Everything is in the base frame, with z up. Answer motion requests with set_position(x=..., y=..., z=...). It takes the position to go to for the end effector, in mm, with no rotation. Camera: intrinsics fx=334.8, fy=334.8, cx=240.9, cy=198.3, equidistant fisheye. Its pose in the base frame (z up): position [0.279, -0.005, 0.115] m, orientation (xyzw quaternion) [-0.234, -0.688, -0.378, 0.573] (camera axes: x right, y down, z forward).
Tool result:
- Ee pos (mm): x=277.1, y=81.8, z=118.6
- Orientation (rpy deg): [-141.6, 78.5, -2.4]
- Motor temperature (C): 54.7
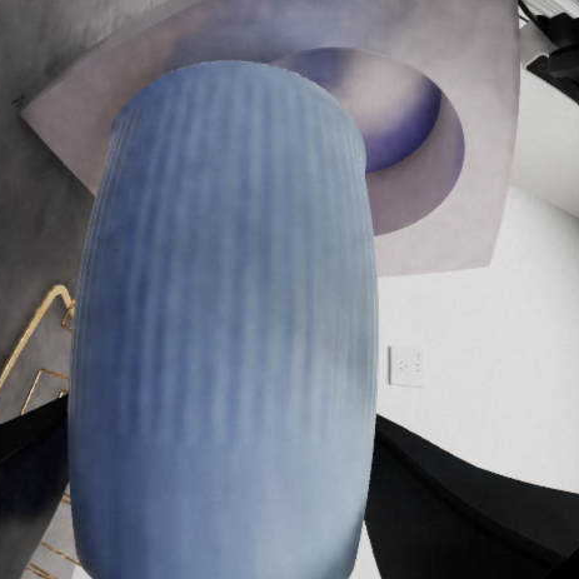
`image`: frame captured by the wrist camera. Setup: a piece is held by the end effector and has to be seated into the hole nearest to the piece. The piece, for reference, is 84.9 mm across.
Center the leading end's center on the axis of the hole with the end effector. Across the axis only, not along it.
set_position(x=277.1, y=75.2, z=151.5)
